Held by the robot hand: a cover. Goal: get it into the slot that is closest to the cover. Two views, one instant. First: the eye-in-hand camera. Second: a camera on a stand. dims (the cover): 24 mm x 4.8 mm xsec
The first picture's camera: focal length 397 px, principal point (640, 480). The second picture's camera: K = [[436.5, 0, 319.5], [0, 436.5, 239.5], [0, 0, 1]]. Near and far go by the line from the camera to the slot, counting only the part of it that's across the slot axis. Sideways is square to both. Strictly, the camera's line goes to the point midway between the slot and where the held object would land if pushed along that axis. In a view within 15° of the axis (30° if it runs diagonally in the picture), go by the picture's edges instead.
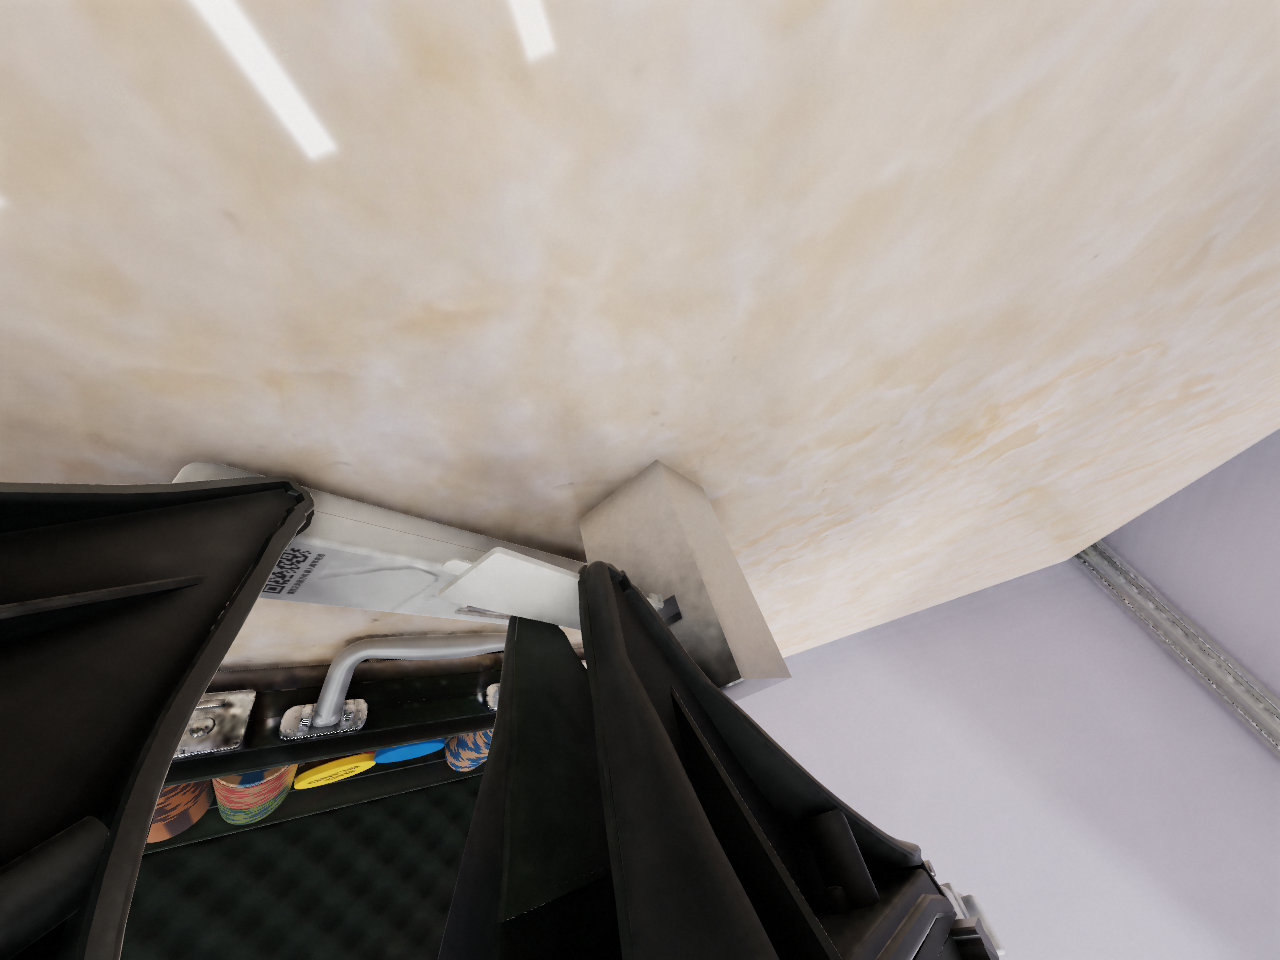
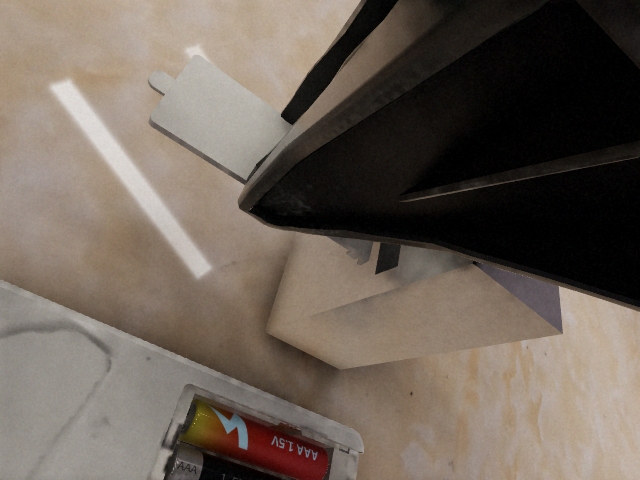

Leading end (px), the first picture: (635, 616)
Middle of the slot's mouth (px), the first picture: (647, 624)
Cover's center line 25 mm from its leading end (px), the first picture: (579, 600)
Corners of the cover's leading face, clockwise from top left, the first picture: (608, 623), (661, 594), (665, 608), (610, 637)
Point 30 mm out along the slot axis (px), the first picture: (580, 615)
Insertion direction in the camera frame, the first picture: [0.63, 0.33, 0.70]
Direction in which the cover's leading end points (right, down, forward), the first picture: [0.63, 0.41, 0.66]
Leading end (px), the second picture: (375, 226)
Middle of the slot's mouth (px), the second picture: (392, 228)
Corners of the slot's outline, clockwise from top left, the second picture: (388, 196), (409, 185), (397, 266), (374, 274)
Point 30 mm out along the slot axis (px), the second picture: (308, 165)
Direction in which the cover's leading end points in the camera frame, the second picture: [0.80, 0.49, 0.35]
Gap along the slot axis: 4.0 mm
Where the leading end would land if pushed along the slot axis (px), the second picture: (385, 234)
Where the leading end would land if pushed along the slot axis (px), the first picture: (643, 617)
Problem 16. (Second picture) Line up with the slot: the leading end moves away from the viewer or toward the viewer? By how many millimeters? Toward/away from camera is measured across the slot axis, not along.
1.4 mm toward
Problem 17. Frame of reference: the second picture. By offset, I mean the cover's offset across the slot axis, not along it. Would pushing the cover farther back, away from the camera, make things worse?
Yes
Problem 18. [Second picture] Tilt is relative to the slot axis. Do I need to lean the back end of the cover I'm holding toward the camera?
Yes.
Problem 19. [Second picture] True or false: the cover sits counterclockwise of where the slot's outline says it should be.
False.
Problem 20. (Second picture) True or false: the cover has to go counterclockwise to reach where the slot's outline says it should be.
True.
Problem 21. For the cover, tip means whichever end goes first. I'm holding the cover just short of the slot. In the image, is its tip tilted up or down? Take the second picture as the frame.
Up
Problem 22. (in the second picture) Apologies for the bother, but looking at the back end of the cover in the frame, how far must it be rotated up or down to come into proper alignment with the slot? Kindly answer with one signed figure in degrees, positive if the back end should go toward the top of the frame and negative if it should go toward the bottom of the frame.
+2°
